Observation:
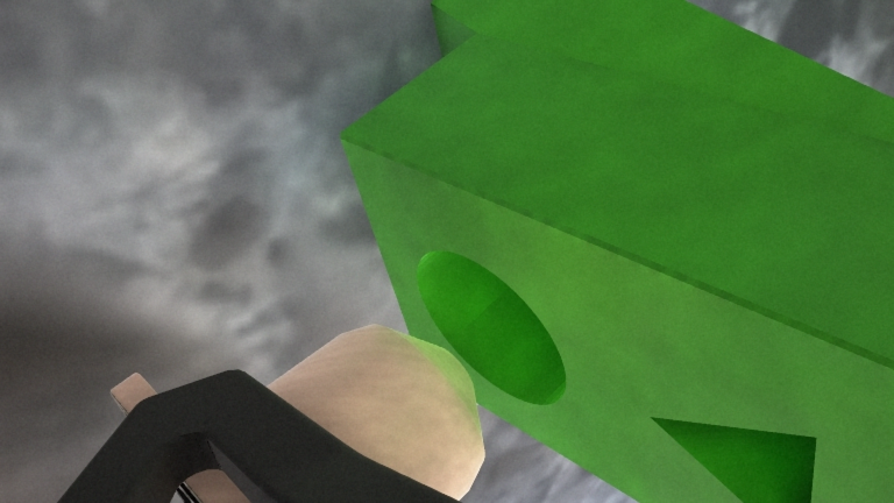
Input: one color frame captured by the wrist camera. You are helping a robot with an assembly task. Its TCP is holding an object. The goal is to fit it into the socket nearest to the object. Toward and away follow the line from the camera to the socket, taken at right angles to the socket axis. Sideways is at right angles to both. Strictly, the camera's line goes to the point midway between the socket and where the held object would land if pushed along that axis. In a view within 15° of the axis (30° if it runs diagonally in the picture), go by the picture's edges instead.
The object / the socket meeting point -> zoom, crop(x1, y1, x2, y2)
crop(270, 133, 640, 503)
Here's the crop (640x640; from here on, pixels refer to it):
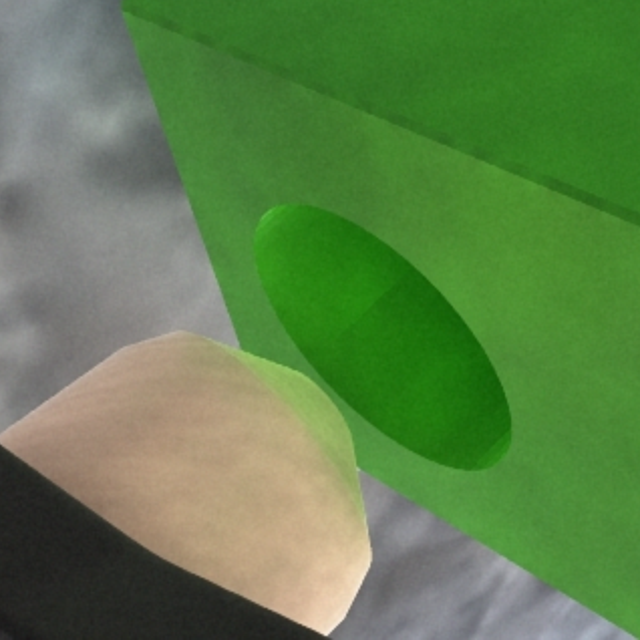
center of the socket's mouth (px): (376, 340)
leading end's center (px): (316, 410)
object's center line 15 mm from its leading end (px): (191, 515)
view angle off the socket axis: 65 degrees
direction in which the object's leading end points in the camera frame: [0.73, -0.56, 0.40]
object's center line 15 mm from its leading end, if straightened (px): (200, 522)
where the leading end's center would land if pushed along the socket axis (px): (394, 334)

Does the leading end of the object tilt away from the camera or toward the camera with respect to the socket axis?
toward

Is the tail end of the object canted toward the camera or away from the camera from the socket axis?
away

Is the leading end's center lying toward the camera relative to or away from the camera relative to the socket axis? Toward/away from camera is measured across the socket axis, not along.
toward

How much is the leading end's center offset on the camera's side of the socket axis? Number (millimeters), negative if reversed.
3.8

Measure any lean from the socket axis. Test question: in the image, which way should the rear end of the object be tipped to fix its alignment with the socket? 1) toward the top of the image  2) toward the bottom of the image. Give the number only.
2
